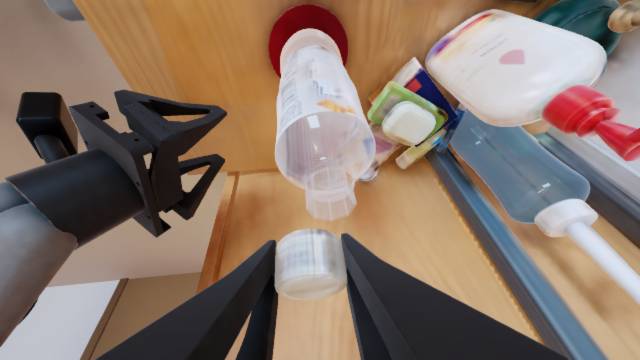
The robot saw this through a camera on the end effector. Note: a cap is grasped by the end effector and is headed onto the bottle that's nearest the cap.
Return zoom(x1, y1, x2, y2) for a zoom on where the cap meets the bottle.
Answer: zoom(220, 130, 390, 300)
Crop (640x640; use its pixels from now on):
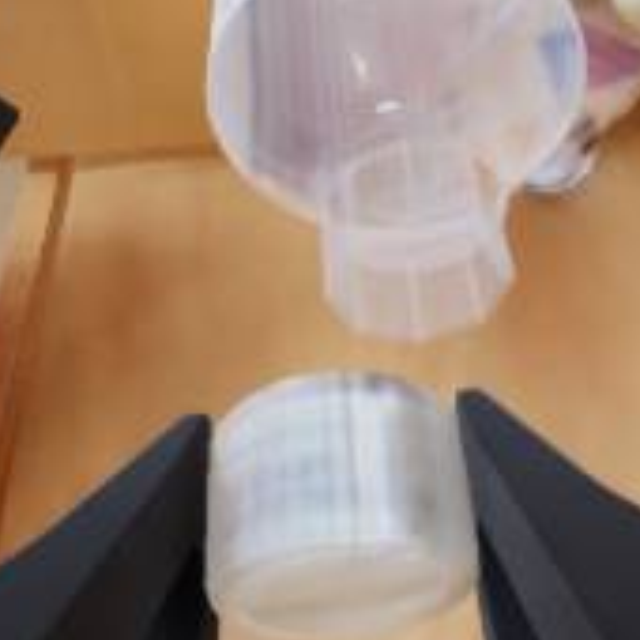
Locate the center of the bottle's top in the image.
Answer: (420, 289)
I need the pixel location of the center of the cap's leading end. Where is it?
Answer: (335, 430)
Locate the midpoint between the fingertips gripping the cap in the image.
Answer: (337, 445)
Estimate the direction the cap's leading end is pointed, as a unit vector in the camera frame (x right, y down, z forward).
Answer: [-0.09, -0.71, 0.70]
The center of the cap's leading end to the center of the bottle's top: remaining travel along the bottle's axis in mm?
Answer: 15.0 mm
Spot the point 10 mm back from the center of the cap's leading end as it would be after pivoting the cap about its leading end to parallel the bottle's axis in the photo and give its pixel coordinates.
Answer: (340, 512)
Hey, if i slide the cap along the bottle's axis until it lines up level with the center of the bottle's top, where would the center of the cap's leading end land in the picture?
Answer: (329, 327)
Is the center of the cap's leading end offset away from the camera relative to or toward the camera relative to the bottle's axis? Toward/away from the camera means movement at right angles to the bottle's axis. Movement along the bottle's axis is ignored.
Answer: Away
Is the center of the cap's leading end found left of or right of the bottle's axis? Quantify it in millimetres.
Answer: Left, 12.1 mm
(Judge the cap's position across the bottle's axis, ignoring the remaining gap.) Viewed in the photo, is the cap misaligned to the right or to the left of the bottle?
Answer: Left
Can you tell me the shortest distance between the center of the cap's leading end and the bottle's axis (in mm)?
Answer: 13.5 mm
